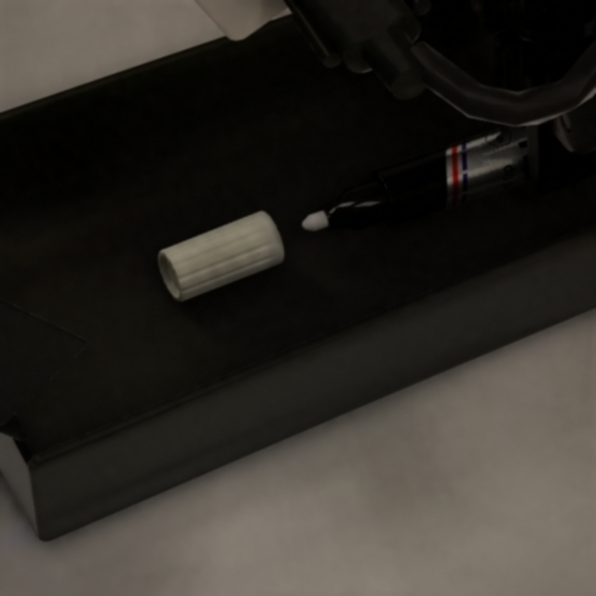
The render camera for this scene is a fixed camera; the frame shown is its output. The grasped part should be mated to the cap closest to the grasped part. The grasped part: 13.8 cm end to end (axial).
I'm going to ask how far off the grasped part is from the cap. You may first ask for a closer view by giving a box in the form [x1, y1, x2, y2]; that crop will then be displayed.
[220, 120, 410, 310]
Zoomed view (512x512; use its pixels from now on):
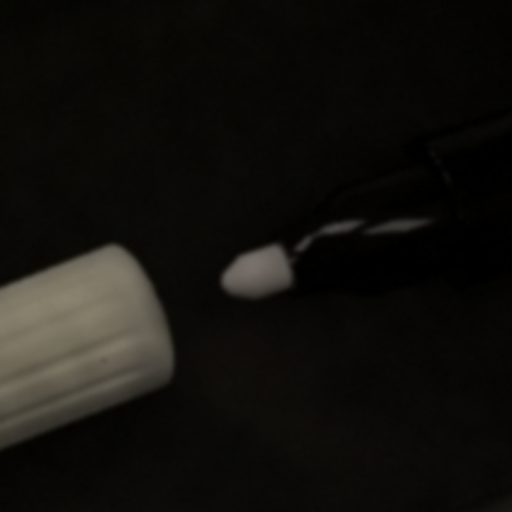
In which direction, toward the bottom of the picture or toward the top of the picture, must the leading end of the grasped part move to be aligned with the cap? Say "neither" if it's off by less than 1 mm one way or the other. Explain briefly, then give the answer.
Leading end at [221, 286], cap at [139, 314]
Gap along the axis ≈ 8.2 mm
Pushed straight in, it lands at [141, 317]
Its miss has a component of 3.7 px toward the bottom of the picture
Scale that way ≈ 11.09 px/mm
Offset = 3.7 / 11.09 = 0.3 mm
So: neither
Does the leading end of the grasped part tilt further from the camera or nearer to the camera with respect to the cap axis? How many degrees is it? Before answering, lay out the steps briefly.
Leading end at [221, 286]
20 mm back along its center line: [422, 218]
If it were straight, that would be at [411, 212]
The difference has a component of 9.1 px nearer to the camera
At about 4.14 px/mm, that's 9.1 / 4.14 = 2.2 mm
Its tail end leans asin(2.2 / 20) = 6° that way, so its leading end points further from the camera
So: 6 degrees further
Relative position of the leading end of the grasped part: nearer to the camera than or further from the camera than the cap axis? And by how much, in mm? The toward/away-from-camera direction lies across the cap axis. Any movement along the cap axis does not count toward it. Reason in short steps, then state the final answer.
Leading end at [221, 286], cap at [139, 314]
Gap along the axis ≈ 8.2 mm
Pushed straight in, it lands at [141, 317]
Its miss has a component of 0.7 px nearer to the camera
Scale that way ≈ 3.62 px/mm
Offset = 0.7 / 3.62 = 0.2 mm
So: 0.2 mm nearer
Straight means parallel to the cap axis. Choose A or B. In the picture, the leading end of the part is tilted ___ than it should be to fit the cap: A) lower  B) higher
B
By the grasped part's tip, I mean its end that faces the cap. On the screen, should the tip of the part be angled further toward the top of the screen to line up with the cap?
No
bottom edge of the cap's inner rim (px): [163, 374]
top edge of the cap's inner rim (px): [116, 254]
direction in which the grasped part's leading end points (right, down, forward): [-0.92, 0.32, -0.22]
